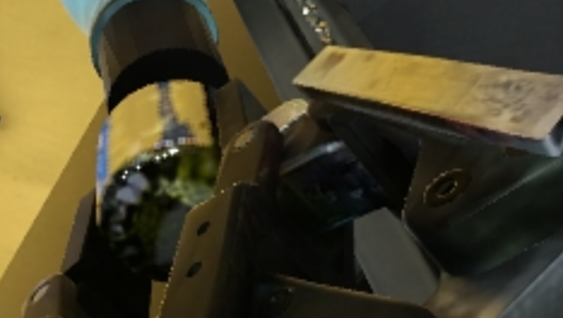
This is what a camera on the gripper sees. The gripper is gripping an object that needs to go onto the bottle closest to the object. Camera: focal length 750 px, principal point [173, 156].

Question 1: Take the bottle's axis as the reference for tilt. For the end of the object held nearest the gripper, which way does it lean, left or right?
left

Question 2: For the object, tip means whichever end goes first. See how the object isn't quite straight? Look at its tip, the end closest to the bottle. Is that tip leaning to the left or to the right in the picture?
Right

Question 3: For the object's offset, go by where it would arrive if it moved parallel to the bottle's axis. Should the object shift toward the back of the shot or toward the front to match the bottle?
Toward the front

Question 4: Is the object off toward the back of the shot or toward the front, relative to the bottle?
Toward the back

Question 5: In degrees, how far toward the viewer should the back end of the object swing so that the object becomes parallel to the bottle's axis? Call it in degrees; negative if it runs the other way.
-7

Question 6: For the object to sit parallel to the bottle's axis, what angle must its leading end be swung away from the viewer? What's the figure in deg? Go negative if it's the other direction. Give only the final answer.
-7

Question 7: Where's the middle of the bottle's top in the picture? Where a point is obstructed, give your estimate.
[170, 103]

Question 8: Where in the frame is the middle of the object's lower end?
[175, 149]

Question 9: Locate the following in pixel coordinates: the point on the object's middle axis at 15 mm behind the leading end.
[180, 183]

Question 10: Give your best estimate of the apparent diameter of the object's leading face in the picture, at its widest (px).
155

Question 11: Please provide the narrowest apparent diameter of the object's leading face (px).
130

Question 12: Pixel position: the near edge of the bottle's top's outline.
[156, 49]

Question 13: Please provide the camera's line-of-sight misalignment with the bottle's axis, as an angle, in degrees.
36

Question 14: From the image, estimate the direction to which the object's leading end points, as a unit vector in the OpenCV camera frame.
[-0.07, -0.54, 0.84]

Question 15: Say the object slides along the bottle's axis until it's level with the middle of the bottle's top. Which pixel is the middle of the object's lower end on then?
[166, 116]

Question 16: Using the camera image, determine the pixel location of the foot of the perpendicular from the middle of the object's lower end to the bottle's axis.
[180, 135]

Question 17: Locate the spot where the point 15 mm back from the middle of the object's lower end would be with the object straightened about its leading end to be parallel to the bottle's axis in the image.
[186, 188]
